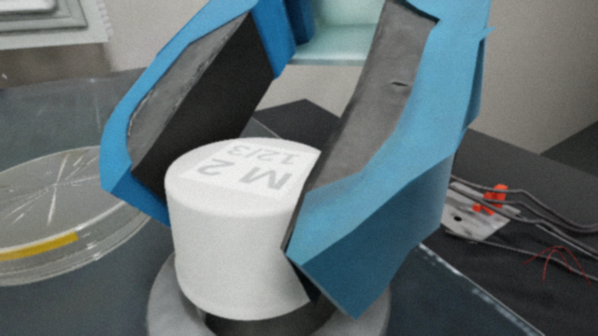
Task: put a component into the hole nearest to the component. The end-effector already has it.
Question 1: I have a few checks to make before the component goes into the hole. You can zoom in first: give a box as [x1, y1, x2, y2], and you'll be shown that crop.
[60, 6, 390, 336]
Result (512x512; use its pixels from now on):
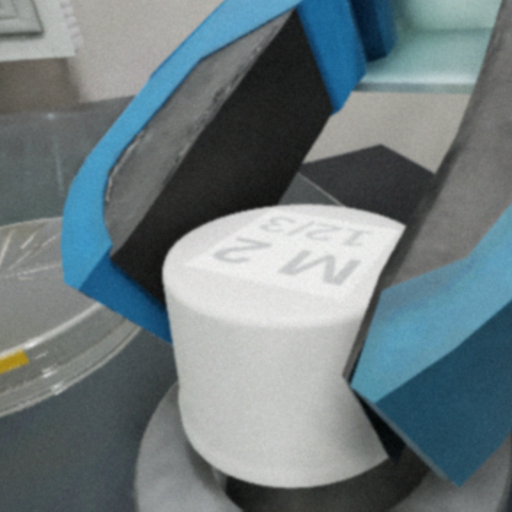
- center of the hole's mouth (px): (327, 415)
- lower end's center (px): (306, 385)
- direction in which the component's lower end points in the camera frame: [-0.03, 0.90, 0.43]
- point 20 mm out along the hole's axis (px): (316, 334)
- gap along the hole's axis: 1.01 cm
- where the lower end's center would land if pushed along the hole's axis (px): (312, 423)
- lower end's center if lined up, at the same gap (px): (322, 377)
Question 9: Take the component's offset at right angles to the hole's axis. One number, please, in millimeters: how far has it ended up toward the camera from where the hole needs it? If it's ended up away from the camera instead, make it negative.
+1.2 mm
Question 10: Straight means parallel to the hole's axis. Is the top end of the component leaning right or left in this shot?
Right.
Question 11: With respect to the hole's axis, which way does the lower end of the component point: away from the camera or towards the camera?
towards
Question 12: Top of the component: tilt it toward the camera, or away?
Toward
